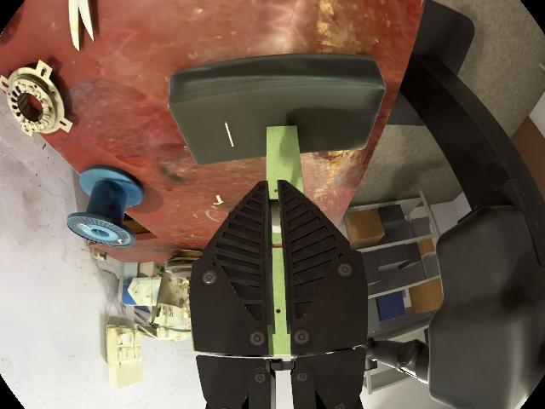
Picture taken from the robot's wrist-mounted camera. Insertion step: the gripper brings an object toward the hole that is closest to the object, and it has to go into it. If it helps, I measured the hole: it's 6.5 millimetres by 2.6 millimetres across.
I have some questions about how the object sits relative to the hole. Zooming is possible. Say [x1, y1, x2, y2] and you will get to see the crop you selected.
[220, 190, 320, 290]
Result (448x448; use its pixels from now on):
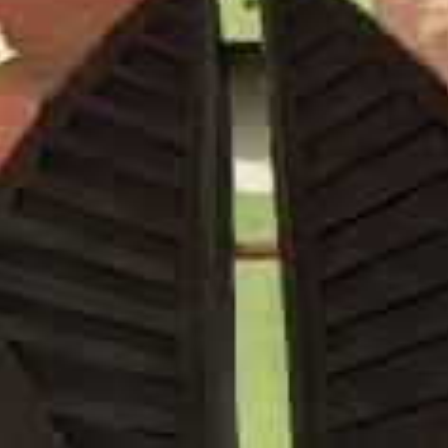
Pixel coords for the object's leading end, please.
(256, 187)
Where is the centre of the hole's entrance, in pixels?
(256, 250)
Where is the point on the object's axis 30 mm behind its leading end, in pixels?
(245, 71)
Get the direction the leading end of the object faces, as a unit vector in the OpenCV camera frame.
[0.06, 0.55, 0.83]
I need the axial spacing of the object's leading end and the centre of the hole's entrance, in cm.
1.22 cm
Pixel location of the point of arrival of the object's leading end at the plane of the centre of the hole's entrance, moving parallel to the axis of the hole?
(260, 216)
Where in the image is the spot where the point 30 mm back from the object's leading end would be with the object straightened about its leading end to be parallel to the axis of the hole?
(245, 92)
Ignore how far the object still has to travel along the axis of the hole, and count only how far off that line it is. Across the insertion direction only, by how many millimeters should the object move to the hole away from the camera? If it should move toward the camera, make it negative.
-5.4 mm
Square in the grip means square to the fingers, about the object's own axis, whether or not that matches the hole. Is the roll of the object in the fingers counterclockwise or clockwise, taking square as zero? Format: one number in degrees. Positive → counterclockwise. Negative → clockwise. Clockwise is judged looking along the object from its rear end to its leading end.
-5
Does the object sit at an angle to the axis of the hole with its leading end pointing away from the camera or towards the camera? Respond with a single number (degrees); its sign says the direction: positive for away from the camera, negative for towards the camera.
-5
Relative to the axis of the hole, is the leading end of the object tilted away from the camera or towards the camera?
towards
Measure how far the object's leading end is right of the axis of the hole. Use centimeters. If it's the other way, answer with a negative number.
0.13
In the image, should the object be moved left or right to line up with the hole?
Left
